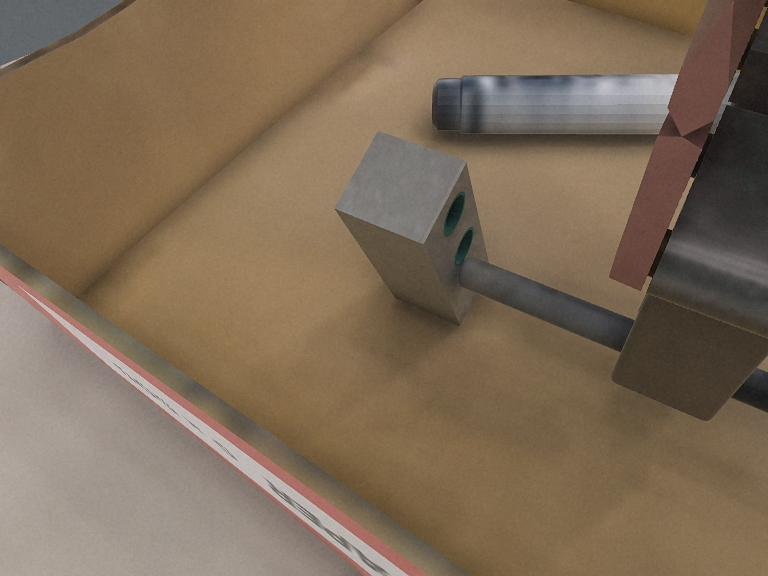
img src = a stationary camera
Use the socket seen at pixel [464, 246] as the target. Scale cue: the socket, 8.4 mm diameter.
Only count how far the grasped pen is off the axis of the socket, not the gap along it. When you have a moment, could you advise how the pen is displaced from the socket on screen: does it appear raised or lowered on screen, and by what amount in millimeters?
Lowered, 5 mm
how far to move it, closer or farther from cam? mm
closer, 5 mm
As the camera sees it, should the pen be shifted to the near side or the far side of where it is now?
the near side
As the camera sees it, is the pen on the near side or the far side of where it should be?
the far side
